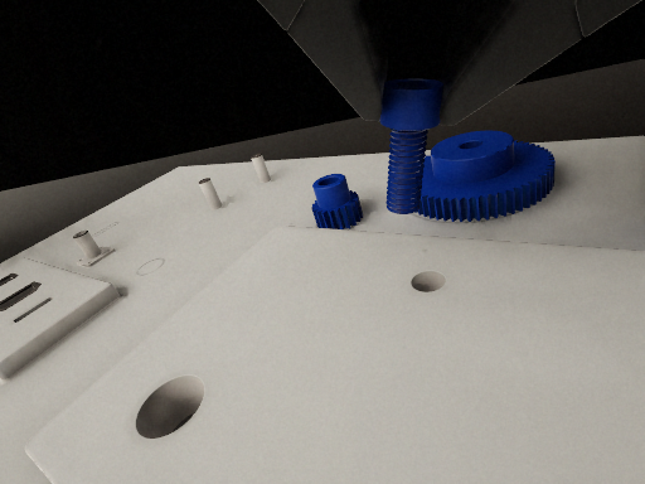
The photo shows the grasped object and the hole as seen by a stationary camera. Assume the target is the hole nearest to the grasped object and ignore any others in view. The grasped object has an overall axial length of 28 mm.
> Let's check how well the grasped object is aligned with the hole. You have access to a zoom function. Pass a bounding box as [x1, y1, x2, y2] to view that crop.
[260, 70, 560, 370]
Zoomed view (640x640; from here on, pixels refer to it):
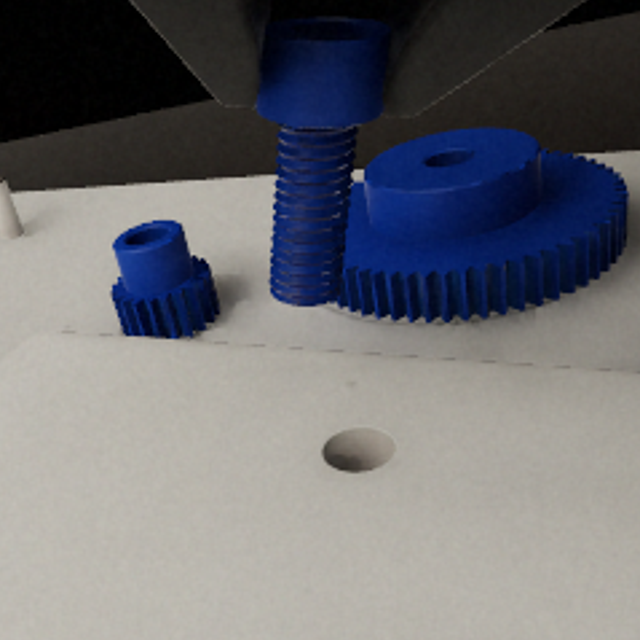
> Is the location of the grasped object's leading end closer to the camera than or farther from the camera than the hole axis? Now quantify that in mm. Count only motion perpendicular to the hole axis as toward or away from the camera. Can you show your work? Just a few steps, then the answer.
Leading end at (304, 290), hole at (358, 448)
Gap along the axis ≈ 23.9 mm
Pushed straight in, it lands at (334, 451)
Its miss has a component of 0.3 px farther from the camera
Scale that way ≈ 4.84 px/mm
Offset = 0.3 / 4.84 = 0.1 mm
So: Farther, 0.1 mm
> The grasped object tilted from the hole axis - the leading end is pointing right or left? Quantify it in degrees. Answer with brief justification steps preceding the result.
Leading end at (304, 290)
20 mm back along its center line: (318, 114)
If it were straight, that would be at (272, 120)
The difference has a component of 47.0 px right
At about 10.03 px/mm, that's 47.0 / 10.03 = 4.7 mm
Its upper end leans asin(4.7 / 20) = 14° that way, so its leading end points left
So: Left, 14°
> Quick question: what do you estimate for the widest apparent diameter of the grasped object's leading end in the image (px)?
72 px
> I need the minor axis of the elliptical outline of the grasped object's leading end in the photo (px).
32 px
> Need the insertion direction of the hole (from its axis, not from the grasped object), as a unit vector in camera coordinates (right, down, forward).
[0.27, 0.83, 0.48]
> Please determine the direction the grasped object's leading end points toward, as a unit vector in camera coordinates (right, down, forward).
[0.04, 0.85, 0.53]
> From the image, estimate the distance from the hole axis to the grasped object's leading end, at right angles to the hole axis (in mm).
3.0 mm
